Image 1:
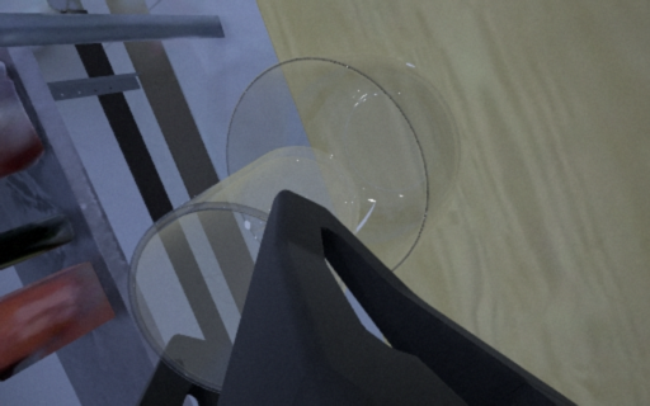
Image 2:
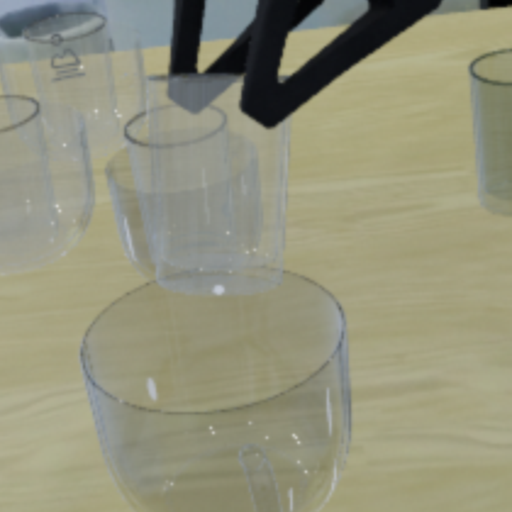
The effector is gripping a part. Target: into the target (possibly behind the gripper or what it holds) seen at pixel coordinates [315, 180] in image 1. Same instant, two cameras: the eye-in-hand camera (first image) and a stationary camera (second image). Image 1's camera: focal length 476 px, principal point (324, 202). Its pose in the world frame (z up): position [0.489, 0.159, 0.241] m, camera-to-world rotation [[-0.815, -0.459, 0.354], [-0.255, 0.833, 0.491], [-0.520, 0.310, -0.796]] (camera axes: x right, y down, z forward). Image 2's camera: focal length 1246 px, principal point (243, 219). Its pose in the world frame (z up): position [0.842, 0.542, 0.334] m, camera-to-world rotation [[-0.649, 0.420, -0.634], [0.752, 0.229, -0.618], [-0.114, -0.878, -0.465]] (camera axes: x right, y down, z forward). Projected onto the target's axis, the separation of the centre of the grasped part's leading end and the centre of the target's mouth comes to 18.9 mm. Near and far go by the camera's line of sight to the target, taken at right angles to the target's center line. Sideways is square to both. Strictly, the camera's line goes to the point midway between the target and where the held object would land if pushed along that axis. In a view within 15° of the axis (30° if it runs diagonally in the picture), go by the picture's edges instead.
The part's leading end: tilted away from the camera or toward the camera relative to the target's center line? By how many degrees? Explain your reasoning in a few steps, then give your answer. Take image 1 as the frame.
Leading end at (300, 203)
50 mm back along its center line: (262, 258)
If it were straight, that would be at (209, 253)
The difference has a component of 35.3 px toward the camera
At about 2.2 px/mm, that's 35.3 / 2.2 = 16.0 mm
Its back end leans asin(16.0 / 50) = 19° that way, so its leading end points away from the camera
=> Away, 19°
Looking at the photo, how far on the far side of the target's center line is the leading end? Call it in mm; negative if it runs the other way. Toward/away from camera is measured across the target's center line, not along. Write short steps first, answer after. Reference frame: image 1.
Image 1: leading end at (300, 203), target at (315, 180)
Image 2: leading end at (219, 284), target at (212, 332)
Let g be the gap along the axis, d the offset away from image 1's camera, and s the offset downward in image 1
s ≈ 5.5 mm
In image 1 it looks 9.3 mm out along the axis: 0.6 g + 0.8 d - 0.02 s = 9.3
In image 2 it looks 17.4 mm out along the axis: 0.84 g - 0.54 d + 0.04 s = 17.4
Solving: g = 18.9 mm, d = -2.4 mm
=> -2.4
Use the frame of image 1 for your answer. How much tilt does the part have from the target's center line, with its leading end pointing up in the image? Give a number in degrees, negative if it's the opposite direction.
10
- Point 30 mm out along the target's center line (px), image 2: (202, 264)
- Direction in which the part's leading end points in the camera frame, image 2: [0.00, 0.99, 0.13]
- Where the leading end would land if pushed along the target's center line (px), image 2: (225, 326)
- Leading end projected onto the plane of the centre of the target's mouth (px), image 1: (325, 189)
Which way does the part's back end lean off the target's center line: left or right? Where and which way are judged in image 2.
Right
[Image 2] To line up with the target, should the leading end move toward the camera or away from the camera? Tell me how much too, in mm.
Toward, 2.8 mm
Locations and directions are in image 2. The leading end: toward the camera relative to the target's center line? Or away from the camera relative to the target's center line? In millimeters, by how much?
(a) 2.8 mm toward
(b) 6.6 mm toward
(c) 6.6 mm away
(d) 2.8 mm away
d
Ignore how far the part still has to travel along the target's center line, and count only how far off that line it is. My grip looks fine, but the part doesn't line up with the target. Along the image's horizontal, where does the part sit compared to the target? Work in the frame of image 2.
To the right of it.
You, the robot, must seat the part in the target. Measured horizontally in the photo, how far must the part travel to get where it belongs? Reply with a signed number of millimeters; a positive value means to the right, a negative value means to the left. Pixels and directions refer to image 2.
-5.3 mm
